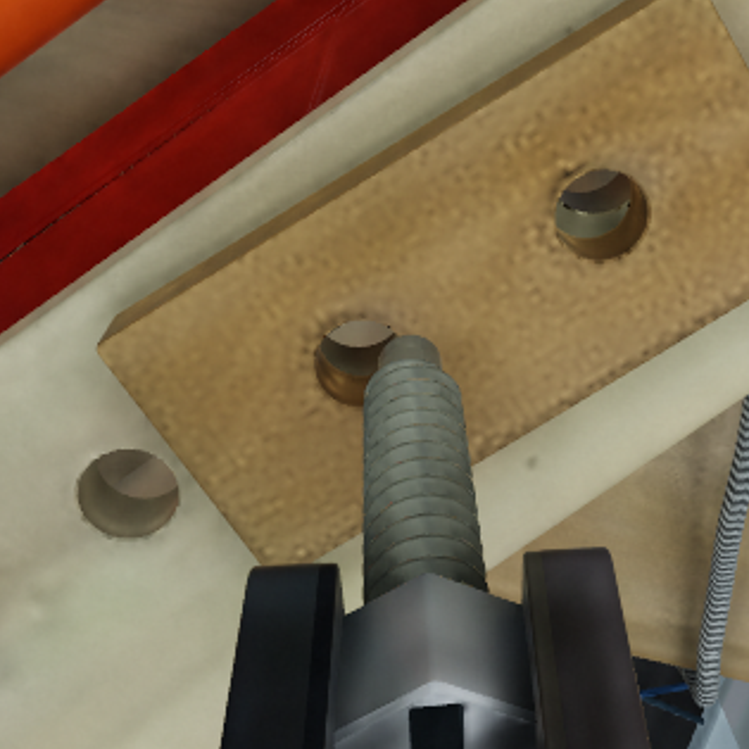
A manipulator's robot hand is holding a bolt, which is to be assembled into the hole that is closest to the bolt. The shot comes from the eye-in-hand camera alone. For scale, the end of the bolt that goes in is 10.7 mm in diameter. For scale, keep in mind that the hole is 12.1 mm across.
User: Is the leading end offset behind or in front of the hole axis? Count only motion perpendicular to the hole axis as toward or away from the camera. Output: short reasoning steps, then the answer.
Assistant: Leading end at (409, 358), hole at (361, 365)
Gap along the axis ≈ 10.7 mm
Pushed straight in, it lands at (406, 321)
Its miss has a component of 42.0 px toward the viewer
Scale that way ≈ 7.2 px/mm
Offset = 42.0 / 7.2 = 5.8 mm
So: In front
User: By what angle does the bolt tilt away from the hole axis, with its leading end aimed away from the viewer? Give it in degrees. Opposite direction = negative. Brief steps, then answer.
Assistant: If it were straight, the bolt would be seen about 26° from end-on
It's seen about 36° from end-on
Its tail end leans 36 - 26 = 10° away from the viewer, so its leading end points toward the viewer
So: -10
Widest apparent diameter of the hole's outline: 94 px
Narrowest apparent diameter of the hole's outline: 86 px
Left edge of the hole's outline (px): (313, 367)
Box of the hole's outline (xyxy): [314, 321, 408, 408]
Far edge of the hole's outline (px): (363, 408)
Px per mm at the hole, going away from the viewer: 7.1
